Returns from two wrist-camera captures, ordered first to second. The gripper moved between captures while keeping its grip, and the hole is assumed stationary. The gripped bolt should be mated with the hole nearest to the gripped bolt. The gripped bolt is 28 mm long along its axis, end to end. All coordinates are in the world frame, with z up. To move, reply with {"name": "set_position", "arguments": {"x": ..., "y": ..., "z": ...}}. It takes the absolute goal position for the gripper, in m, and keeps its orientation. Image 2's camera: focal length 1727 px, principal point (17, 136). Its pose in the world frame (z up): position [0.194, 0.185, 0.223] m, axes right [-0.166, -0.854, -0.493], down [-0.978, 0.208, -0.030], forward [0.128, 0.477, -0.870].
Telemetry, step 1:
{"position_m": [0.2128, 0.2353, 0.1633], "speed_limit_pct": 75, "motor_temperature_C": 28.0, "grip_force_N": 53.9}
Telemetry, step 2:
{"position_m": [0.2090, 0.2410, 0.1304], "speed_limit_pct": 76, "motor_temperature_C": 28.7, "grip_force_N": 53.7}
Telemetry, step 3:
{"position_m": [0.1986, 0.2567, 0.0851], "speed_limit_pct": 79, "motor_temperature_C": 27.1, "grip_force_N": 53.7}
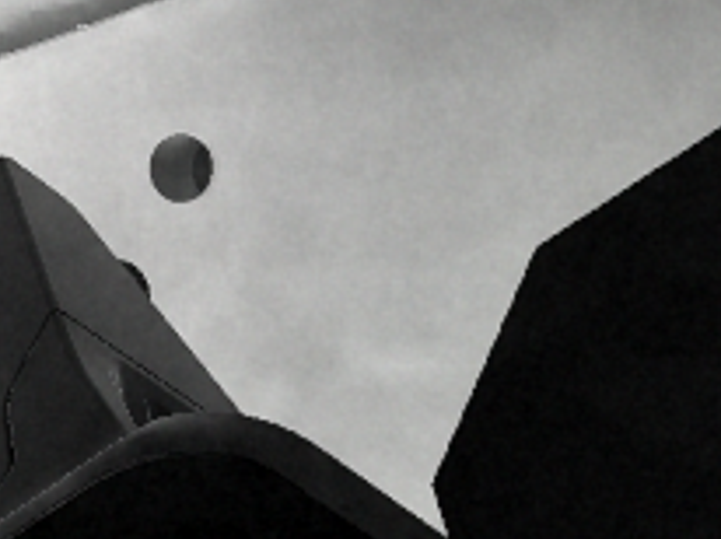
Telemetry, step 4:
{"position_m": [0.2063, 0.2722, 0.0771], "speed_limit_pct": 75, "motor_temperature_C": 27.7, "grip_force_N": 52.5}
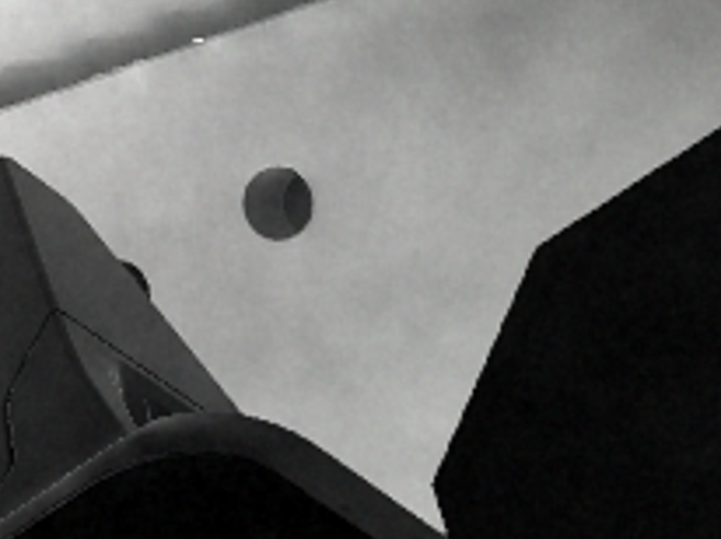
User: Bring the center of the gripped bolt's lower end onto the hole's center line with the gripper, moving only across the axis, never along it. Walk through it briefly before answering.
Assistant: Now at [0.2063, 0.2722, 0.0771]
Move by [0.0087, -0.0075, 0.0000]
x: 0.2063 + 0.0087 = 0.2150
y: 0.2722 - 0.0075 = 0.2647
z: 0.0771 + 0.0000 = 0.0771
So: {"name": "set_position", "arguments": {"x": 0.2150, "y": 0.2647, "z": 0.0771}}
